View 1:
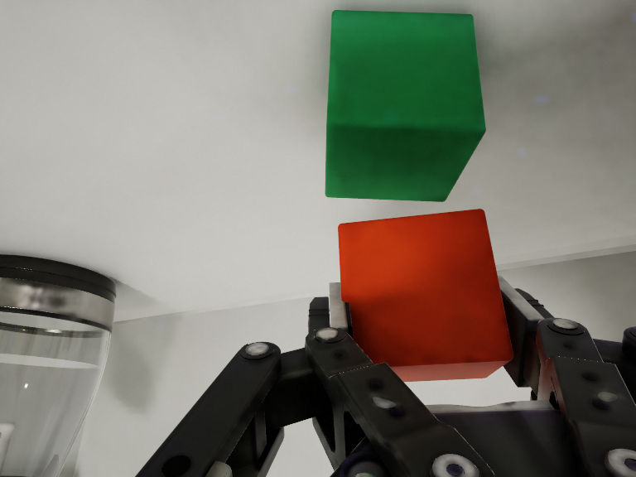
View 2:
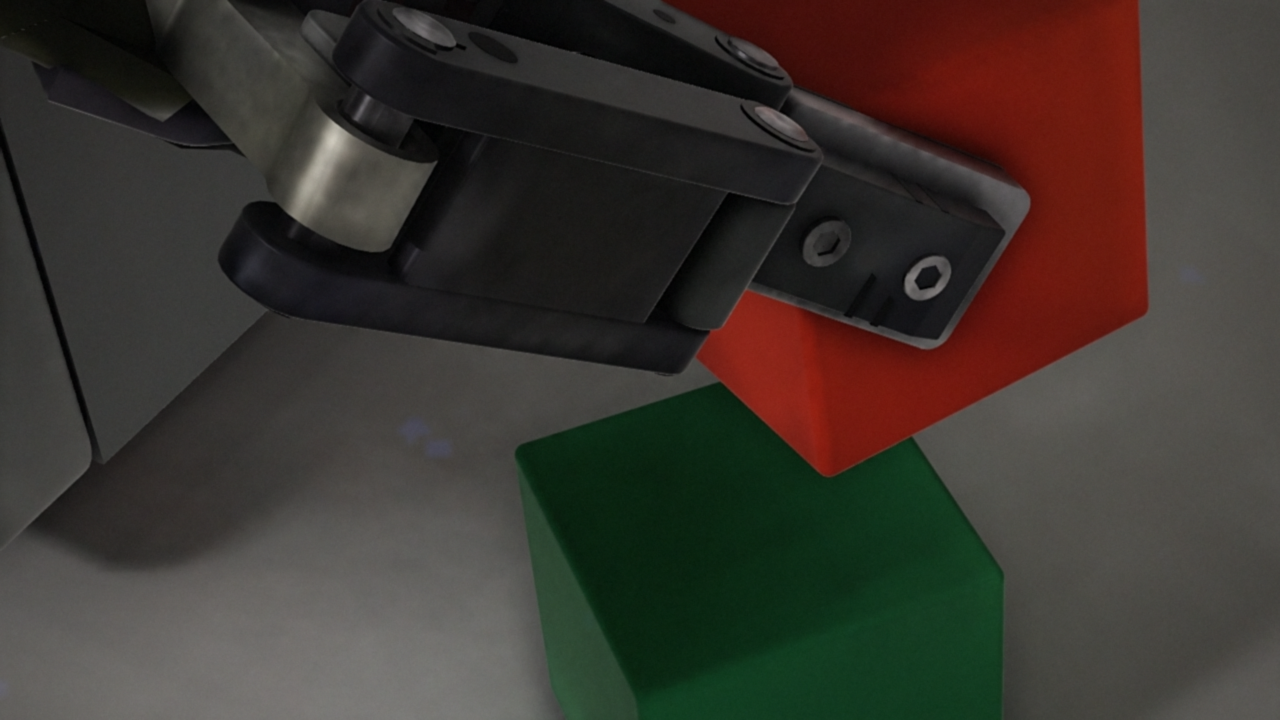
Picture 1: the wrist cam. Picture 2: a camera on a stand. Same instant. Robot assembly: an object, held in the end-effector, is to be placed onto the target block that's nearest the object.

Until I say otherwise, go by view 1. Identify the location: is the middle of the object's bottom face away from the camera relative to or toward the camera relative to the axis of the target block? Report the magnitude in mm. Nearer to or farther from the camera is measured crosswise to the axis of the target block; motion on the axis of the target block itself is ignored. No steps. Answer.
Away, 24.0 mm
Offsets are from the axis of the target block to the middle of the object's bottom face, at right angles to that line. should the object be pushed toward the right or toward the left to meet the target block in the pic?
toward the left
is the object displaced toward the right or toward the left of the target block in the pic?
toward the right
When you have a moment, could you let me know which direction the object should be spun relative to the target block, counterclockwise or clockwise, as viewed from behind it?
Clockwise
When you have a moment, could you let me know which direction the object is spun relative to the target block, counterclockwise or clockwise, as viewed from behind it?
Counterclockwise
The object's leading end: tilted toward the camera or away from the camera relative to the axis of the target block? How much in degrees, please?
Away, 1 degree
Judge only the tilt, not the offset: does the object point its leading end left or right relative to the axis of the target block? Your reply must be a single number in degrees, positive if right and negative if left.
-5
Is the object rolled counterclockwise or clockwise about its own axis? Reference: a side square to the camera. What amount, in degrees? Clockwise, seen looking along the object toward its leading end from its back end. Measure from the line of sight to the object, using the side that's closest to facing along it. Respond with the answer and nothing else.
Clockwise, 3 degrees
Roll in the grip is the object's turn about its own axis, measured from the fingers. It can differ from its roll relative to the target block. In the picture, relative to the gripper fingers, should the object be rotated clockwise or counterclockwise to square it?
It should be rotated clockwise.
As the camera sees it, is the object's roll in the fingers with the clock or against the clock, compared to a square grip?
against the clock
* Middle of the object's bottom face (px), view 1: [408, 242]
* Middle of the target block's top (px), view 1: [394, 170]
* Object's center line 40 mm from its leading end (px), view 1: [421, 346]
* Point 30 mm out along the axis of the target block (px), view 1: [395, 248]
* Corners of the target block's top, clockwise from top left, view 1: [325, 125], [488, 131], [445, 203], [324, 198]
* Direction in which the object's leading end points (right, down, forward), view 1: [-0.03, -0.91, 0.40]
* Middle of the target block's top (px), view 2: [750, 505]
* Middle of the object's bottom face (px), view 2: [879, 304]
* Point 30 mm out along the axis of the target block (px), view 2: [737, 331]
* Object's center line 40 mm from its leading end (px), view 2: [850, 42]
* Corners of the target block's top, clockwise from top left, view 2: [509, 442], [849, 335], [1009, 573], [637, 699]
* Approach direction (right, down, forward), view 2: [0.08, 0.74, 0.66]
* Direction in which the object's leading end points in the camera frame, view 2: [0.14, 0.77, 0.62]
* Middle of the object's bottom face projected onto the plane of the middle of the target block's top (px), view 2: [883, 410]
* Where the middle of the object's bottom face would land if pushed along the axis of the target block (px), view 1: [407, 199]
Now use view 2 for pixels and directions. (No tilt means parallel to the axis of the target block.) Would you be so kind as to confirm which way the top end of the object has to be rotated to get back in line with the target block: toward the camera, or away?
Toward
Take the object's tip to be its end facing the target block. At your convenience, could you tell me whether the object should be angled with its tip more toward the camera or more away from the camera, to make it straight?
Away
